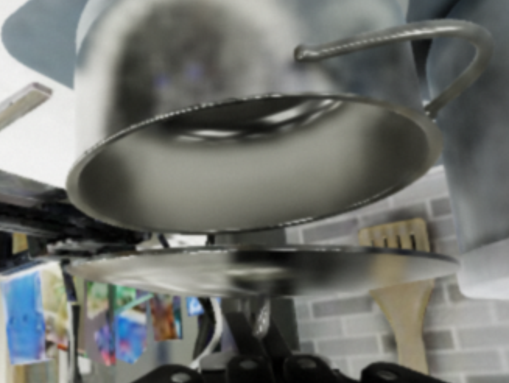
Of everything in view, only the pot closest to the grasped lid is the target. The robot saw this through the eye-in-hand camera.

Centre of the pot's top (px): (246, 190)
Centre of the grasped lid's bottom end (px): (252, 271)
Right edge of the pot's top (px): (434, 168)
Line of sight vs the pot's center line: 71°
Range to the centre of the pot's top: 16.9 cm
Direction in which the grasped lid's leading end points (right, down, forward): [0.01, -0.99, 0.15]
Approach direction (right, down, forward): [-0.06, -0.97, 0.24]
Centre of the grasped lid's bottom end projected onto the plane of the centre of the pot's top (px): (243, 190)
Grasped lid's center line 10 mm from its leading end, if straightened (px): (255, 302)
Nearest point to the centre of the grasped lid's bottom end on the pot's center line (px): (254, 271)
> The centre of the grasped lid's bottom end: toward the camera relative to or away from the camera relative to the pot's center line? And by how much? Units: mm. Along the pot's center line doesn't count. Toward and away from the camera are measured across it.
0.5 mm away
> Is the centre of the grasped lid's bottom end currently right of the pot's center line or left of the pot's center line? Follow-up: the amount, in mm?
0.8 mm left
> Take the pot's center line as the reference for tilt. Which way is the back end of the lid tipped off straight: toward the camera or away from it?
The back end is tipped away from the camera.
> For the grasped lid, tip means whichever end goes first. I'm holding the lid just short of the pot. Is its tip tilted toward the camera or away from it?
Toward the camera.
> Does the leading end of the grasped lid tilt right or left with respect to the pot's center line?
Right
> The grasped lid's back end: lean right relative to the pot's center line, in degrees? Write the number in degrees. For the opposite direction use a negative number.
-5
